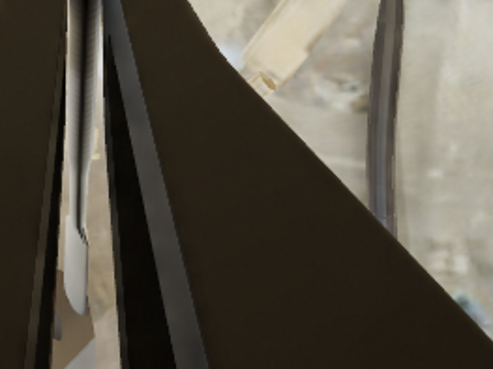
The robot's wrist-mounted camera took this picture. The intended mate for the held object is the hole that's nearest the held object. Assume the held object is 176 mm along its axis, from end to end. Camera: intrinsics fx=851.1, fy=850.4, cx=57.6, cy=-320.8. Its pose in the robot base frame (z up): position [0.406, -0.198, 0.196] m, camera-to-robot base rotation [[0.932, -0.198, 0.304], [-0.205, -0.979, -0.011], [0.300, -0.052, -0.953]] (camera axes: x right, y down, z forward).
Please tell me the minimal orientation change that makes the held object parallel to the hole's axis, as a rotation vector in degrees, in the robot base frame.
[0, 0, 0]

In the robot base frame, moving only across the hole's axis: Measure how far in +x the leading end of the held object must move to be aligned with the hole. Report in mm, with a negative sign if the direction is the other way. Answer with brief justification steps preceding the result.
Move right ≈ -5.1 mm, along [0.93, -0.20, 0.30]
Move away from the camera ≈ -1.2 mm, along [0.36, 0.52, -0.78]
x: -5.1 × 0.93 + -1.2 × 0.36 = -5.2 mm
Final answer: -5.2

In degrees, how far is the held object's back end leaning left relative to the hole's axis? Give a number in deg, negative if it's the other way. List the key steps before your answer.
Leading end at (74, 307)
50 mm back along its center line: (79, 162)
If it were straight, that would be at (76, 161)
The difference has a component of 3.1 px right
At about 6.52 px/mm, that's 3.1 / 6.52 = 0.5 mm
Its back end leans asin(0.5 / 50) = 1° that way, so its leading end points left
Final answer: -1

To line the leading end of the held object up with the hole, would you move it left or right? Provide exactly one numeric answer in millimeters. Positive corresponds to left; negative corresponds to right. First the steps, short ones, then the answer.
Leading end at (74, 307), hole at (46, 316)
Gap along the axis ≈ 0.5 mm
Pushed straight in, it lands at (74, 308)
Its miss has a component of 27.6 px right
Scale that way ≈ 5.42 px/mm
Offset = 27.6 / 5.42 = 5.1 mm
Final answer: +5.1

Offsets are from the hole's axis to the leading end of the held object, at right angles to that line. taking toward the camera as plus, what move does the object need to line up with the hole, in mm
+1.2 mm

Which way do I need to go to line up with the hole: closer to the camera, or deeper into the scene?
Closer to the camera.

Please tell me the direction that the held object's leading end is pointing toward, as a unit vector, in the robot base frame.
[-0.01, -0.83, -0.56]

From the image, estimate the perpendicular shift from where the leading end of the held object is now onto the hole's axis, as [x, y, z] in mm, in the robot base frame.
[-5.2, 0.4, -0.6]

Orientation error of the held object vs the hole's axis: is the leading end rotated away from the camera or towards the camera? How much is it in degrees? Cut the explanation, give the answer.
0°

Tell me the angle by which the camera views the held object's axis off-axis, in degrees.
21

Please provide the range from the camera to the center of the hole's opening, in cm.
19.6 cm

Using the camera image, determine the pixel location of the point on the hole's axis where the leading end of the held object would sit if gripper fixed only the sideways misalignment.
(46, 315)
